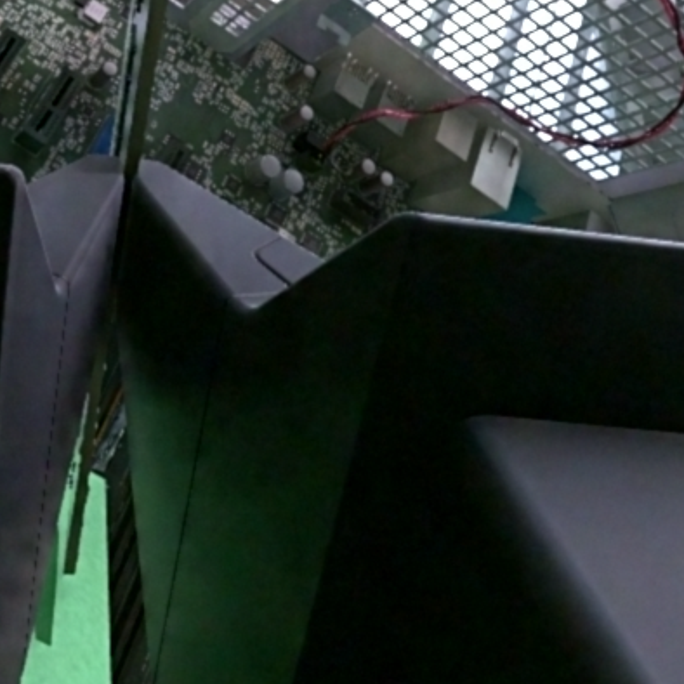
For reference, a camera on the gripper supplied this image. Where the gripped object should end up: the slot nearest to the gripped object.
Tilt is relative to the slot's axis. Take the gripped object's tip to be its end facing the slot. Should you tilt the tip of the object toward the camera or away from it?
toward

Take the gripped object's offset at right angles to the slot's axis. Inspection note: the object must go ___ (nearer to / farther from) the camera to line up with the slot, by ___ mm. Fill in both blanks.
Nearer to, 9 mm

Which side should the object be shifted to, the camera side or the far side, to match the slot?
The camera side, 9 mm.

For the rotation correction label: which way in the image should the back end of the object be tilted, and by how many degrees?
Right, 18°

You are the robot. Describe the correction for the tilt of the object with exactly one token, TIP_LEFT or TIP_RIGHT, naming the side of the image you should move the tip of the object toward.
TIP_LEFT
